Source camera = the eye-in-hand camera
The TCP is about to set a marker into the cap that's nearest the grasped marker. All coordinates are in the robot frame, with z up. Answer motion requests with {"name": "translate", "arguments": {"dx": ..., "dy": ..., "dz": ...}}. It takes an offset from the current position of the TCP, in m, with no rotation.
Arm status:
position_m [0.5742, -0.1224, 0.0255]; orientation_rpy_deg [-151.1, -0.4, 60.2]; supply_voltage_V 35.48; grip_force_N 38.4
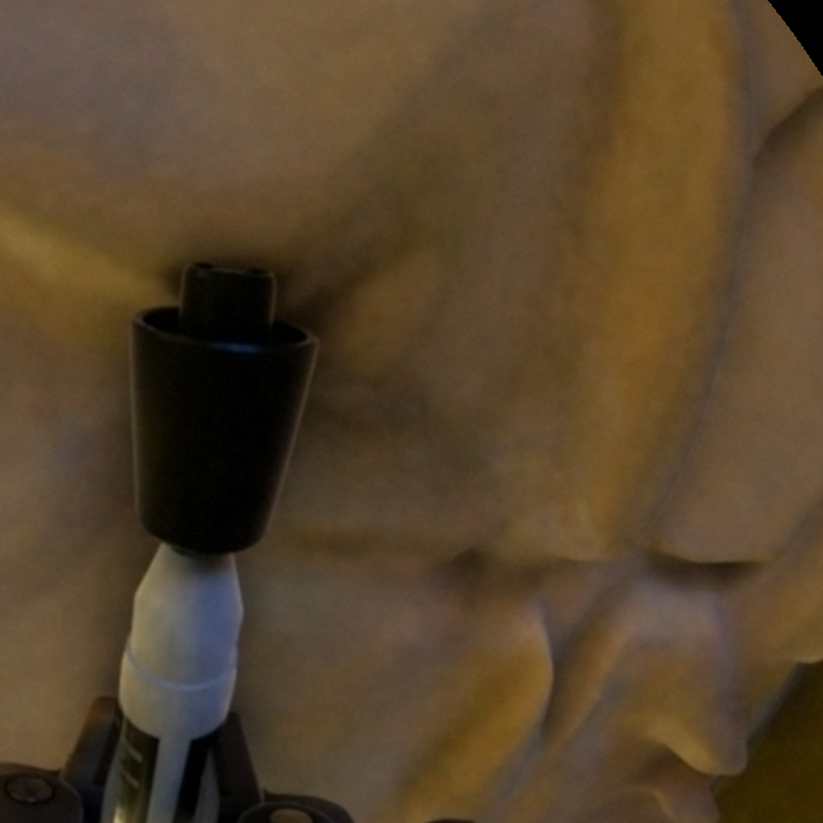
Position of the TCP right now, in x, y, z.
[0.5742, -0.1224, 0.0255]

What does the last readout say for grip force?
38.4 N
